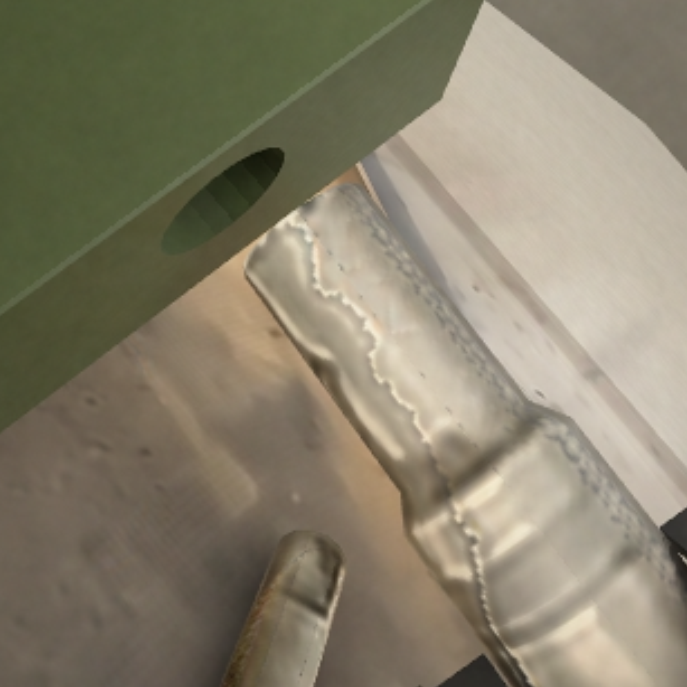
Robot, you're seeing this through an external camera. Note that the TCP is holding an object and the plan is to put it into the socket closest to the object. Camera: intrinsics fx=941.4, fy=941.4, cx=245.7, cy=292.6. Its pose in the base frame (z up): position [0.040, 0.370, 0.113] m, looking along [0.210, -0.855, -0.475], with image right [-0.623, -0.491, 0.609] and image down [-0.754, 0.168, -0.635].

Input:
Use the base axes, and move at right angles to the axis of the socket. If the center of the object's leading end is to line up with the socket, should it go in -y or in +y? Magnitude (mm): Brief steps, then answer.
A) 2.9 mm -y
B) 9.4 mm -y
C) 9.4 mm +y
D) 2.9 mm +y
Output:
Move right ≈ -5.2 mm, along [0.00, -0.43, 0.91]
Move away from the camera ≈ -0.7 mm, along [0.00, -0.91, -0.43]
y: -5.2 × -0.43 + -0.7 × -0.91 = 2.9 mm
Answer: D

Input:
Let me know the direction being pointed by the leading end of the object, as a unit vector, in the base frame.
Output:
[1.00, -0.04, 0.05]

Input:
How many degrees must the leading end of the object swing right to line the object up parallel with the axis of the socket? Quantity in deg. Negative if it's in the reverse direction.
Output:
-4

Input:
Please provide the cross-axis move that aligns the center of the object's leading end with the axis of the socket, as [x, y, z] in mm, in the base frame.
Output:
[0.0, 2.8, -4.4]

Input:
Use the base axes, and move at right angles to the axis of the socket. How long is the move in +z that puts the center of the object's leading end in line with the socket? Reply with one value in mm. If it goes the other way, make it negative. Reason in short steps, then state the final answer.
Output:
Move right ≈ -5.2 mm, along [0.00, -0.43, 0.91]
Move away from the camera ≈ -0.7 mm, along [0.00, -0.91, -0.43]
z: -5.2 × 0.91 + -0.7 × -0.43 = -4.4 mm
Answer: -4.4

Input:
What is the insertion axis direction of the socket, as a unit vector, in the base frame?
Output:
[1.00, 0.00, 0.00]

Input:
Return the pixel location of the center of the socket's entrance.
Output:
(223, 203)

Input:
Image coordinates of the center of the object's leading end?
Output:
(300, 227)

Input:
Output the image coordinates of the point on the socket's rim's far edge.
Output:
(238, 218)

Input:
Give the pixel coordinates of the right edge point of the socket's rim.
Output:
(283, 151)

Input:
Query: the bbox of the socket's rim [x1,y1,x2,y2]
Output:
[160, 147, 284, 254]

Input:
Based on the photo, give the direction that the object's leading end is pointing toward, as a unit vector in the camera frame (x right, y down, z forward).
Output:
[-0.57, -0.79, 0.21]

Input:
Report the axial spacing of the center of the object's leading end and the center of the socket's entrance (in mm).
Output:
8.5 mm

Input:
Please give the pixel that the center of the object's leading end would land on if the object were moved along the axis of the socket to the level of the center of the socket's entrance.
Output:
(256, 176)

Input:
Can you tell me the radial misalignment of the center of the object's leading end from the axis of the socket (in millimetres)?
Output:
5.2 mm
